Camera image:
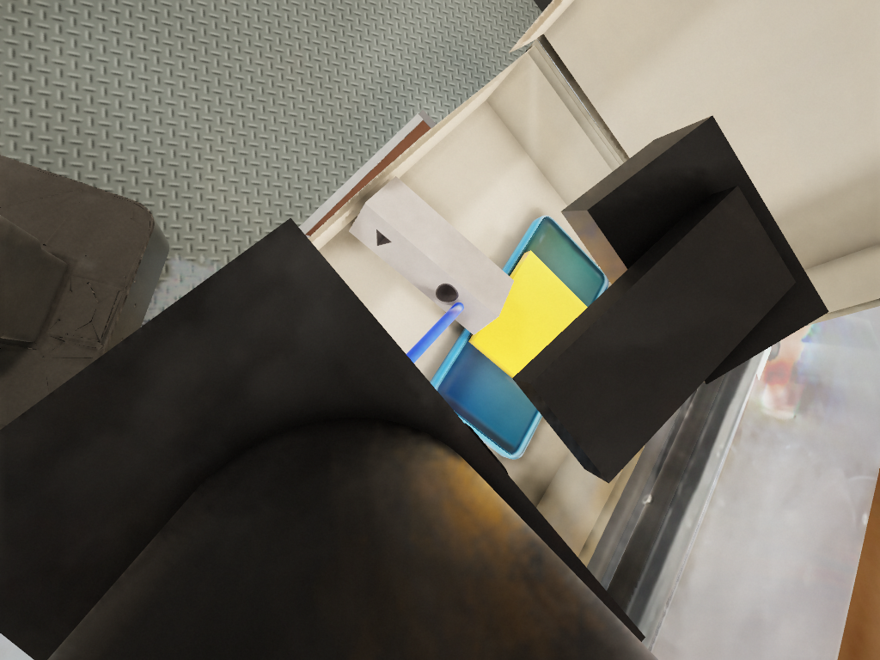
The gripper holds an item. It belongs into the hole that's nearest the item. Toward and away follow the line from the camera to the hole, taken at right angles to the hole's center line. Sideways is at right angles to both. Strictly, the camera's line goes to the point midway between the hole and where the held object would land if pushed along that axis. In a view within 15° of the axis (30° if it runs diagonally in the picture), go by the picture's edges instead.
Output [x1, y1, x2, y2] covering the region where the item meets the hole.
[420, 260, 520, 360]
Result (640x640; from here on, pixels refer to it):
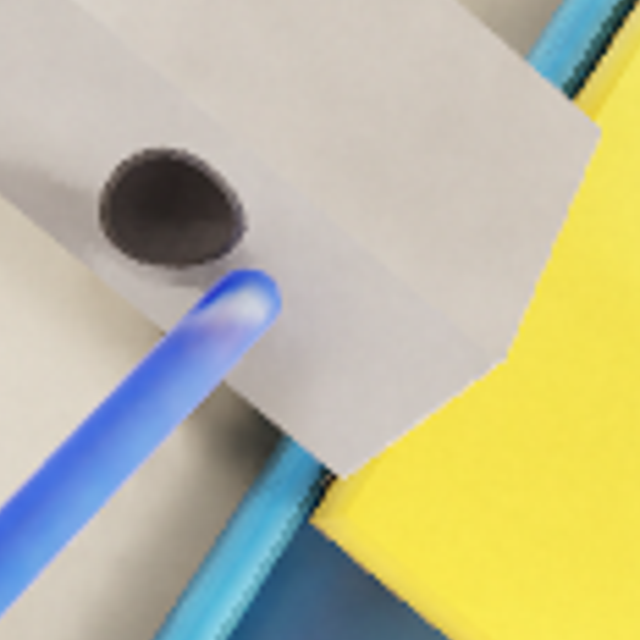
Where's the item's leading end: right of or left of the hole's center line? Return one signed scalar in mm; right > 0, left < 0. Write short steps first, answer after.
Leading end at (257, 286), hole at (168, 214)
Gap along the axis ≈ 0.5 mm
Pushed straight in, it lands at (259, 283)
Its miss has a component of 113.0 px right
Scale that way ≈ 11.71 px/mm
Offset = 113.0 / 11.71 = 9.6 mm
So: +9.6
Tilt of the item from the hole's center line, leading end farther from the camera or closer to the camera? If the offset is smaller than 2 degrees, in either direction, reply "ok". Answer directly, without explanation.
closer
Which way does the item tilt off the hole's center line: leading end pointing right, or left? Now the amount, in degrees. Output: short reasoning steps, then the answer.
Leading end at (257, 286)
30 mm back along its center line: (62, 494)
If it were straight, that would be at (130, 517)
The difference has a component of 70.7 px left
At about 12.83 px/mm, that's 70.7 / 12.83 = 5.5 mm
Its rear end leans asin(5.5 / 30) = 11° that way, so its leading end points right
So: right, 11 degrees
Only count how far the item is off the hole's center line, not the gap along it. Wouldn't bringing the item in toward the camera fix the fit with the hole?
Yes
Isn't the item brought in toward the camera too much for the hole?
No
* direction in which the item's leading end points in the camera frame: [0.54, -0.58, 0.61]
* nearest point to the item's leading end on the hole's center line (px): (166, 217)
